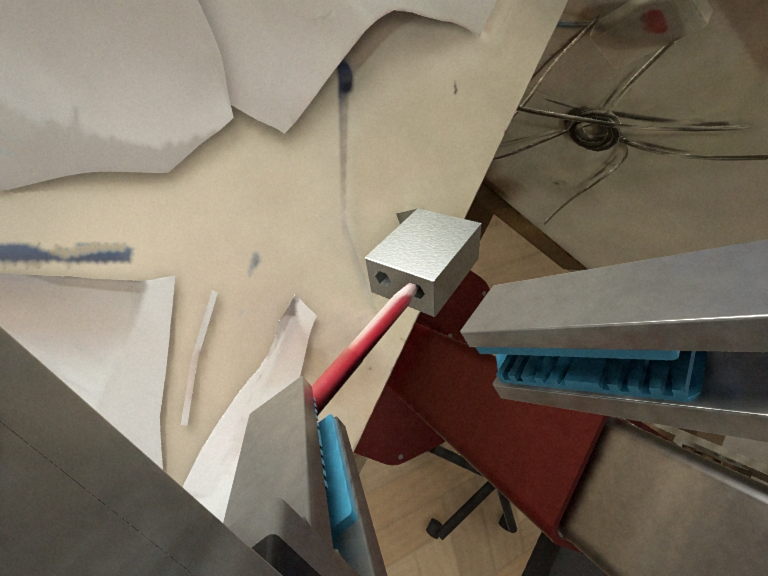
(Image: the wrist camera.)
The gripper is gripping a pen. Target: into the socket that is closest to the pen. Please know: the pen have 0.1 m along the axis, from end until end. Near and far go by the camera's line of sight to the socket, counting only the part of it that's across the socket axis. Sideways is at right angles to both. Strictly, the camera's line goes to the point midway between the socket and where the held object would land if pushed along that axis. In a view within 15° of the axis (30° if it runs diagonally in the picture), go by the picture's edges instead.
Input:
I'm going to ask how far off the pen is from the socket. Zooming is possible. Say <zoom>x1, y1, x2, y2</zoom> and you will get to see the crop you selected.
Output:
<zoom>370, 250, 470, 350</zoom>
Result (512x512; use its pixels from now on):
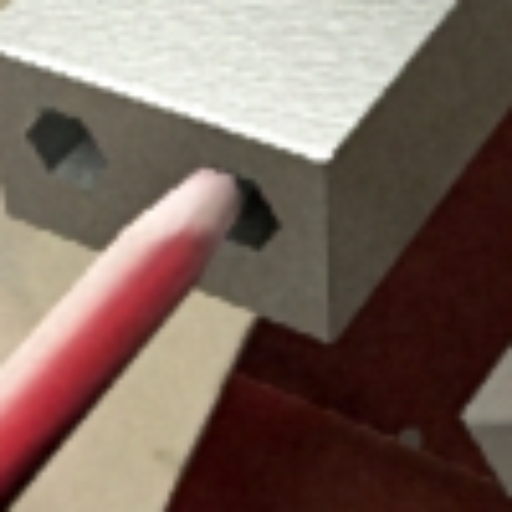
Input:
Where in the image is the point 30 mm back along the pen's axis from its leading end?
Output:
(60, 376)
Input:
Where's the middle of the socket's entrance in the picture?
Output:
(234, 208)
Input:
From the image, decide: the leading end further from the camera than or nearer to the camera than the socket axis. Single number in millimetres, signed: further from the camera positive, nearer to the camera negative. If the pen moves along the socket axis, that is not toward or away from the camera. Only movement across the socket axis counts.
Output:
-6.6
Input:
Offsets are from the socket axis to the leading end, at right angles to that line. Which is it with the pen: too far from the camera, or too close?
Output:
Too close to the camera, 6.6 mm.
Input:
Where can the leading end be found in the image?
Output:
(233, 175)
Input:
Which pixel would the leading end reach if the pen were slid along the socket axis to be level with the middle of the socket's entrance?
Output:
(244, 162)
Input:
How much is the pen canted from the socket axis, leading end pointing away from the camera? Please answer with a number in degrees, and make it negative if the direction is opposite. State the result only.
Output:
0
